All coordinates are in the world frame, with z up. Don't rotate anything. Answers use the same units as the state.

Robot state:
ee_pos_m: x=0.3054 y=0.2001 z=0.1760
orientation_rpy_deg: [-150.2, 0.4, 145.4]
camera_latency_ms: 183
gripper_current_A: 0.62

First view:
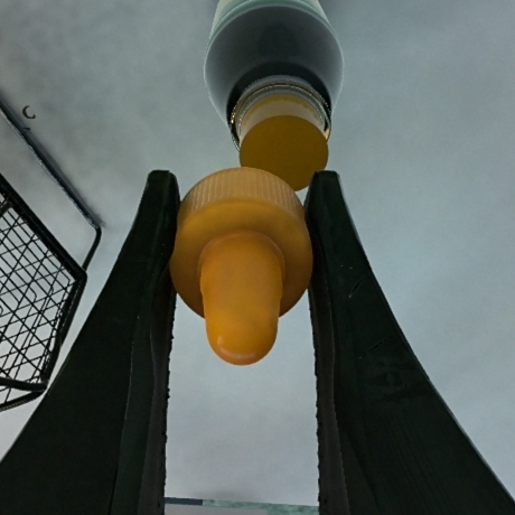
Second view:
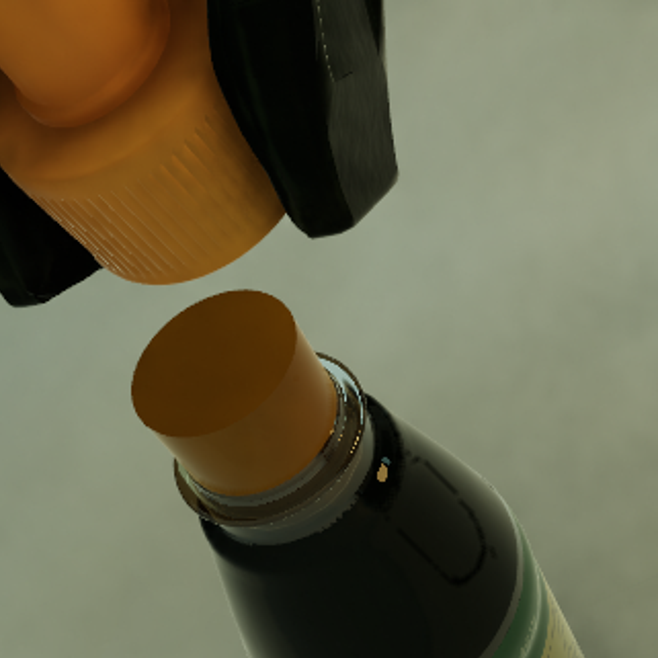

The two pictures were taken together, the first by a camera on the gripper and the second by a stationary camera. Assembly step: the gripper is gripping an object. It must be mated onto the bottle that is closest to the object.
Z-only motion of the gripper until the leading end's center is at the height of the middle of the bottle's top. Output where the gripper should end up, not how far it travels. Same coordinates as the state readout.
x=0.3054 y=0.2001 z=0.1475
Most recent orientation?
[-150.2, 0.4, 145.4]
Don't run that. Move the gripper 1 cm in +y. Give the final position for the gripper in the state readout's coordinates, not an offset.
x=0.3054 y=0.2101 z=0.1760
